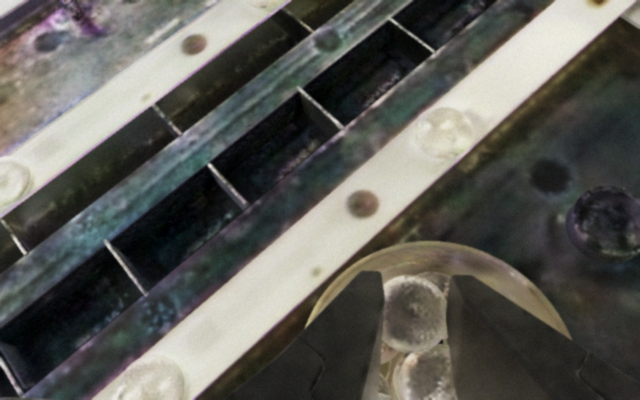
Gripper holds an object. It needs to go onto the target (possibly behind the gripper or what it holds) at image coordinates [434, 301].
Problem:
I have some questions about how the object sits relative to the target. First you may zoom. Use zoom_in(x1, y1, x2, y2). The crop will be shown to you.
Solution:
zoom_in(300, 220, 480, 400)
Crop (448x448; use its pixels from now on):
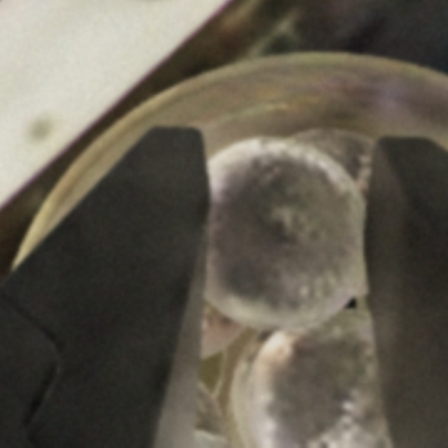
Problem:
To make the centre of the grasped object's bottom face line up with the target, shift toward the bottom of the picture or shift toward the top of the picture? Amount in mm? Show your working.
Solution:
Lower end at (273, 233), target at (334, 202)
Gap along the axis ≈ 8.5 mm
Pushed straight on, it lands at (268, 256)
Its miss has a component of 52.0 px toward the bottom of the picture
Scale that way ≈ 11.29 px/mm
Offset = 52.0 / 11.29 = 4.6 mm
Final answer: up, 4.6 mm
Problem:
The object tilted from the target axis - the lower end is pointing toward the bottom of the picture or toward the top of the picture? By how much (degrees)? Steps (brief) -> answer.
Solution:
Lower end at (273, 233)
10 mm back along its center line: (291, 211)
If it were straight, that would be at (281, 203)
The difference has a component of 8.6 px toward the bottom of the picture
At about 13.08 px/mm, that's 8.6 / 13.08 = 0.7 mm
Its top leans asin(0.7 / 10) = 4° that way, so its lower end points toward the top of the picture
Final answer: up, 4°
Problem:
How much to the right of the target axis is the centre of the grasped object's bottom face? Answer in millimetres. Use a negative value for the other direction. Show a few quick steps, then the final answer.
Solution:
Lower end at (273, 233), target at (334, 202)
Gap along the axis ≈ 8.5 mm
Pushed straight on, it lands at (268, 256)
Its miss has a component of 70.2 px to the left
Scale that way ≈ 11.47 px/mm
Offset = 70.2 / 11.47 = 6.1 mm
Final answer: -6.1
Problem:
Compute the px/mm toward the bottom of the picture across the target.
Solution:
11.1
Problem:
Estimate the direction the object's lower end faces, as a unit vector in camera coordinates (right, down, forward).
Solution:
[0.02, 0.36, 0.93]
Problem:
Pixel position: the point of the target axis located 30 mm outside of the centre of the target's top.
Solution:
(376, 94)
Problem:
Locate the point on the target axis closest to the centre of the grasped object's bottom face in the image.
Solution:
(344, 177)
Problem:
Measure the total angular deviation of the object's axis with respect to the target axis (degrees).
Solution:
6°
